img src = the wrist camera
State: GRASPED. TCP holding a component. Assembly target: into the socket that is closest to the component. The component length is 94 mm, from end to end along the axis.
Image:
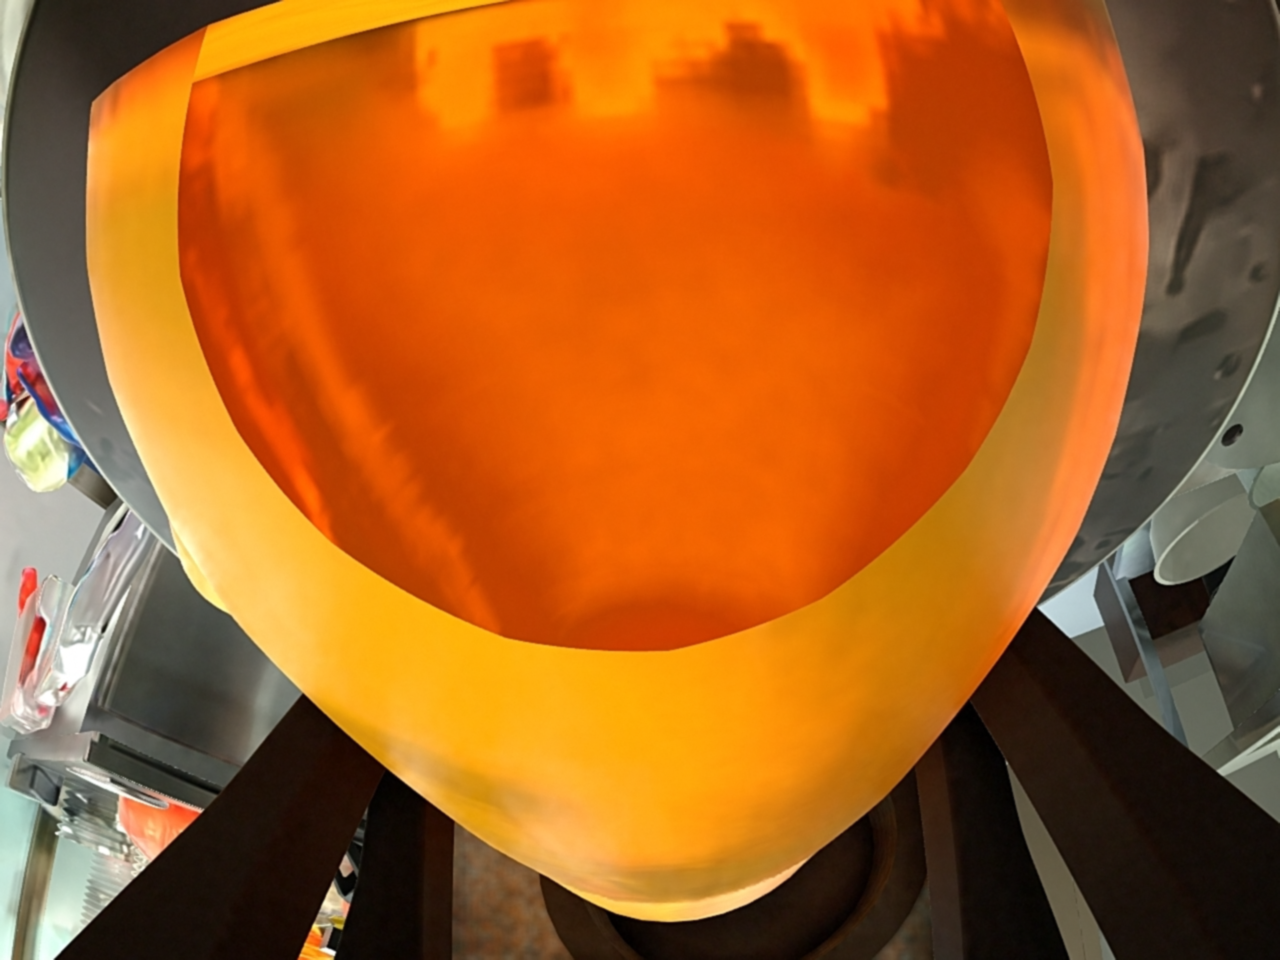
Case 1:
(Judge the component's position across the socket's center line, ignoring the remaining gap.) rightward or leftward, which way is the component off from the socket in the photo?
leftward
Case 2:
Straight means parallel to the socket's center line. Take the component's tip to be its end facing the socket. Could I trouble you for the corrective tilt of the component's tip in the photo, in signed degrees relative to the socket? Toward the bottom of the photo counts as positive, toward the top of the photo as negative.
-8°
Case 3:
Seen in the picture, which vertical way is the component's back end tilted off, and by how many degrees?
Up, 8°
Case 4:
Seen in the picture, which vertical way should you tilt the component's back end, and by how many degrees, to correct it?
Down, 8°
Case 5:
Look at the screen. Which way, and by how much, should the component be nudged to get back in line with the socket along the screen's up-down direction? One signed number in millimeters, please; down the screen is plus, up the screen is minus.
+8.1 mm
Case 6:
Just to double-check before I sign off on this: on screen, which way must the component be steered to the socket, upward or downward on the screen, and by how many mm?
Downward, 8.1 mm
